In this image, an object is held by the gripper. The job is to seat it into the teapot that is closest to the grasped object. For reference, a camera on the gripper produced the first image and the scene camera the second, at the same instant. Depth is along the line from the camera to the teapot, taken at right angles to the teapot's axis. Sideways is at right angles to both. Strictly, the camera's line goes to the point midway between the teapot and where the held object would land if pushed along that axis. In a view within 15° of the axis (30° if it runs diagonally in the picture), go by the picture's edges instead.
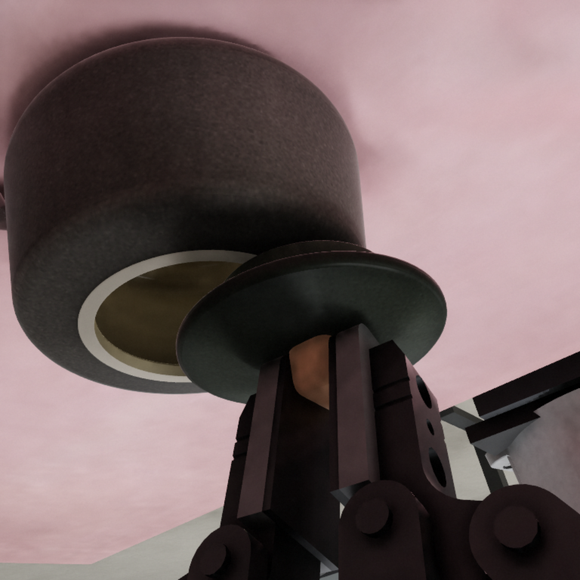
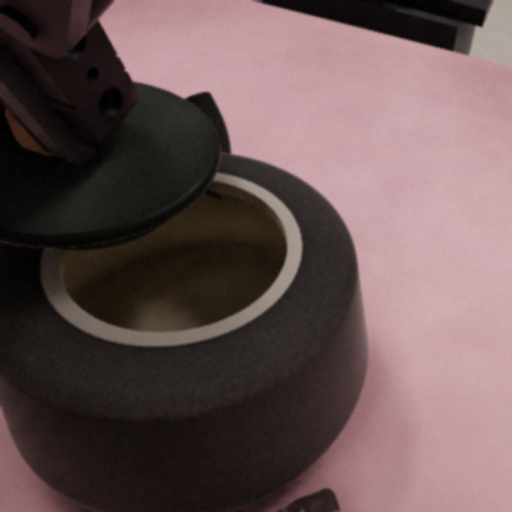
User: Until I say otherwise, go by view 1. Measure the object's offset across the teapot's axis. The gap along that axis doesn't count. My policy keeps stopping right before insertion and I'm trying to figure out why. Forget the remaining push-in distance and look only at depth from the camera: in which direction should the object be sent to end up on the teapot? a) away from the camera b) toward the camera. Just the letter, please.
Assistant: a
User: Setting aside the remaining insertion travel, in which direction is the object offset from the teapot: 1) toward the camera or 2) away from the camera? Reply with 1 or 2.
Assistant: 1
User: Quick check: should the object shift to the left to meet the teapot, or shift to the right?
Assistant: It should shift to the left.
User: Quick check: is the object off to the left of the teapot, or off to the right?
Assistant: It's off to the right.
